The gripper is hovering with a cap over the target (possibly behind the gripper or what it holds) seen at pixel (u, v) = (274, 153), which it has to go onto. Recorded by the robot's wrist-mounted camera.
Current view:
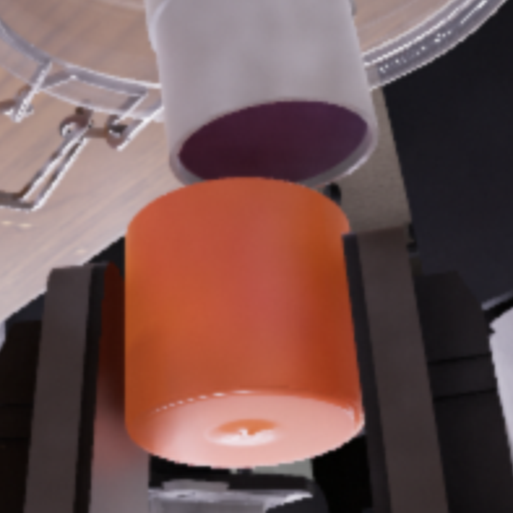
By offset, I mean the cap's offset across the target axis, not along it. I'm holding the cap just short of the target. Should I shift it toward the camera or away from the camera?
I should shift it toward the camera.
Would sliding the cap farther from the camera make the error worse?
Yes
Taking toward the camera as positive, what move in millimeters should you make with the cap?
7.2 mm
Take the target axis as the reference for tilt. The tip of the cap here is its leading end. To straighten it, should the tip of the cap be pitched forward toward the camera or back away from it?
The tip should be pitched forward toward the camera.
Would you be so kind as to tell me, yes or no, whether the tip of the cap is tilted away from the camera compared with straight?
Yes
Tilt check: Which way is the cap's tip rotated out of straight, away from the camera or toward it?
The tip is rotated 7° away from the camera.
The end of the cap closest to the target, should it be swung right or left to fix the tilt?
It should be swung left.
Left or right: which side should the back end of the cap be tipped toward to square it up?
Right
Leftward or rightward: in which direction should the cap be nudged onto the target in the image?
Rightward
